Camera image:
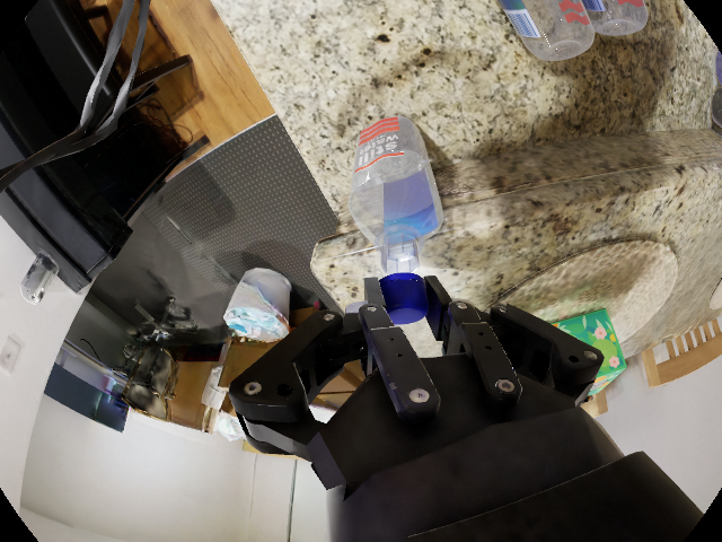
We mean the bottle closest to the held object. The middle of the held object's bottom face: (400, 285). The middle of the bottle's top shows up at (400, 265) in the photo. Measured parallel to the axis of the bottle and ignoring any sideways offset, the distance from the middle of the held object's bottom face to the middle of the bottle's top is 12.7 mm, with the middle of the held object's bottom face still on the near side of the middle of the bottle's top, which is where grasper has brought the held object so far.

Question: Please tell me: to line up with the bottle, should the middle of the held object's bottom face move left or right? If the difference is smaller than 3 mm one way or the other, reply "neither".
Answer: neither
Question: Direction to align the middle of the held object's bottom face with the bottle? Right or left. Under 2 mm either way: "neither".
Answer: neither
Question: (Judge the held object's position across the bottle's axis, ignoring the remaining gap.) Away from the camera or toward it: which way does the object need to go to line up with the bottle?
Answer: toward
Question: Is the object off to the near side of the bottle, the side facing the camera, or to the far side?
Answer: far
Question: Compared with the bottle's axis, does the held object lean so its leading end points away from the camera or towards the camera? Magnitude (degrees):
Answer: towards, 9°
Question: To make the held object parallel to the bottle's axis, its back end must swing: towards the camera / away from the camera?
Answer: towards
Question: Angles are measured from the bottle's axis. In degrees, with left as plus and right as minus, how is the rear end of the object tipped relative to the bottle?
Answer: -4°
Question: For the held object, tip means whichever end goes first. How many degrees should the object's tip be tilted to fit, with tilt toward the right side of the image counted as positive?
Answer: 4°
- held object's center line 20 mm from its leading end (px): (403, 316)
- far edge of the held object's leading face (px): (400, 296)
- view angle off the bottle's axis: 49°
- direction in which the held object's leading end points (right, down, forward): [-0.03, -0.85, 0.52]
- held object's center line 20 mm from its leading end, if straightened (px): (401, 313)
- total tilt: 10°
